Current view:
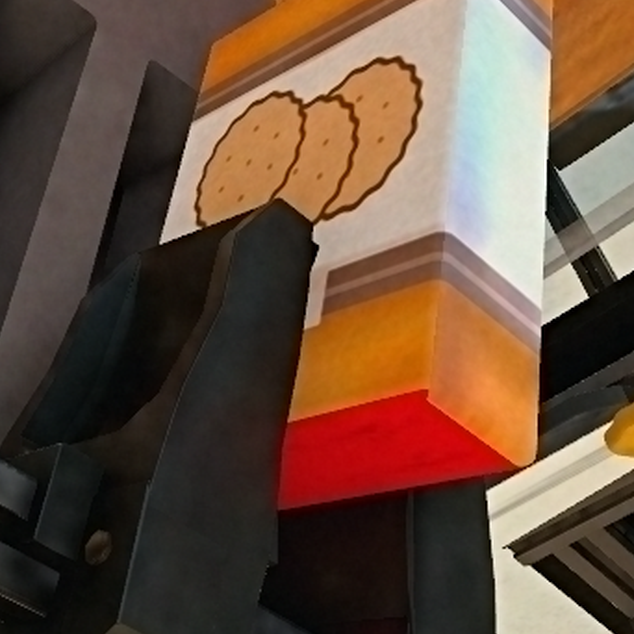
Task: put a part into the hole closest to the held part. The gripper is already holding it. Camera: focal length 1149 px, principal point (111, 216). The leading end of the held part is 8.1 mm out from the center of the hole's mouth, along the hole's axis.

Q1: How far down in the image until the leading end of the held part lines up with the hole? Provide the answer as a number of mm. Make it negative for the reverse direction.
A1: -2.7
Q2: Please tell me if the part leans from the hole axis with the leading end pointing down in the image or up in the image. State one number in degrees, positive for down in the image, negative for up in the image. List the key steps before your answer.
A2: Leading end at (203, 259)
30 mm back along its center line: (375, 188)
If it were straight, that would be at (368, 171)
The difference has a component of 19.0 px down in the image
At about 8.37 px/mm, that's 19.0 / 8.37 = 2.3 mm
Its tail end leans asin(2.3 / 30) = 4° that way, so its leading end points up in the image
So: -4
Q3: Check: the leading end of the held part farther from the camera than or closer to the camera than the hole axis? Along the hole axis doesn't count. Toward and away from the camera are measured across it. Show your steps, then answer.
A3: Leading end at (203, 259), hole at (149, 267)
Gap along the axis ≈ 8.1 mm
Pushed straight in, it lands at (166, 280)
Its miss has a component of 8.3 px farther from the camera
Scale that way ≈ 4.85 px/mm
Offset = 8.3 / 4.85 = 1.7 mm
So: Farther
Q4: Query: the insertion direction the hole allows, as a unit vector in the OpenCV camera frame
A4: [-0.60, 0.38, 0.70]
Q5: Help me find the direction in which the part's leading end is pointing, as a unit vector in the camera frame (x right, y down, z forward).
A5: [-0.63, 0.31, 0.71]
